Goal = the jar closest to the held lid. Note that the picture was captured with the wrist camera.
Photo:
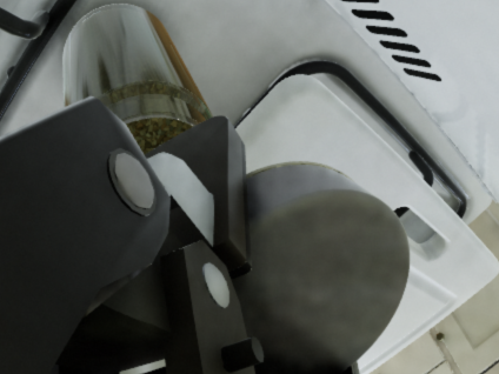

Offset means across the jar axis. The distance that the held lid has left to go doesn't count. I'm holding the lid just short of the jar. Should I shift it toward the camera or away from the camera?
I should shift it away from the camera.

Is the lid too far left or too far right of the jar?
right

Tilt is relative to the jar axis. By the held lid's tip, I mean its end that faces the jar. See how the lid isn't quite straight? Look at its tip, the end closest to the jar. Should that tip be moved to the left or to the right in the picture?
Right

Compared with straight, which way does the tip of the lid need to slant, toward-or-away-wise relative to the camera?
Toward the camera

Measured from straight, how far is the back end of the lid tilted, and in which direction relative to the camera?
15°, toward the camera
